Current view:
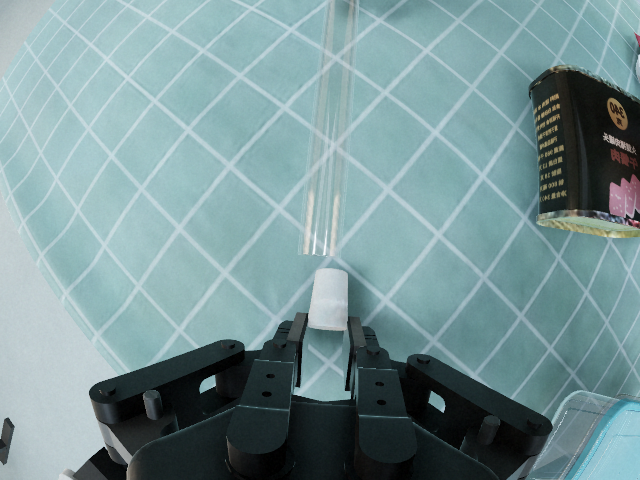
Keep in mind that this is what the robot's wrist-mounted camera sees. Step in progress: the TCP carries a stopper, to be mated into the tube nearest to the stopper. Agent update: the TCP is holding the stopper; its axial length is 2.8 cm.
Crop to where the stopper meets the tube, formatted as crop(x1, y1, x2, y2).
crop(270, 240, 370, 340)
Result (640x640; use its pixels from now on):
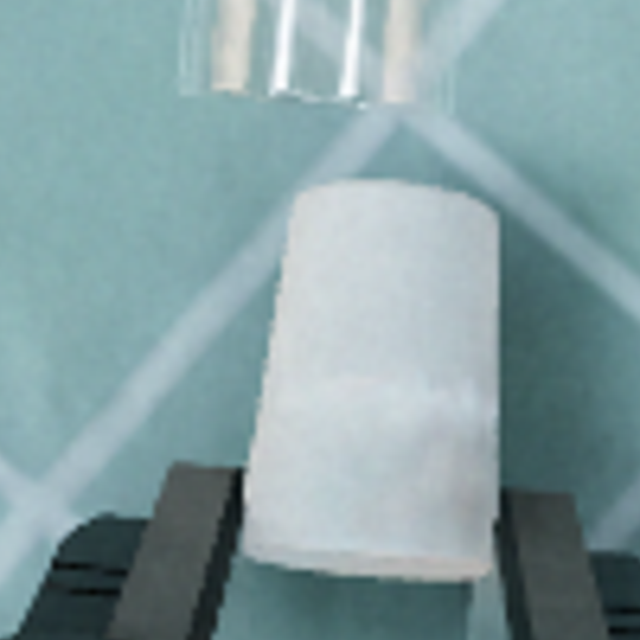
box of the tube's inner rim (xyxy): [189, 91, 439, 115]
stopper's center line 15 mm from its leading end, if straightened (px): (377, 396)
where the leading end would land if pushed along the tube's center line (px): (405, 109)
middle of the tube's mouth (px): (314, 103)
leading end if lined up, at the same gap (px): (304, 209)
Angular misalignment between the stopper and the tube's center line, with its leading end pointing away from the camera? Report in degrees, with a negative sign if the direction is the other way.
19.2
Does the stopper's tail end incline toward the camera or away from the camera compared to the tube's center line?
toward
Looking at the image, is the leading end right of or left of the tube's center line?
right
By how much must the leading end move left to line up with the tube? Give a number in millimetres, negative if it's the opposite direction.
6.8
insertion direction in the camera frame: [0.09, -1.00, 0.03]
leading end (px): (395, 207)
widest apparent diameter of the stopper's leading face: 205 px
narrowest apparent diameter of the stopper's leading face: 54 px
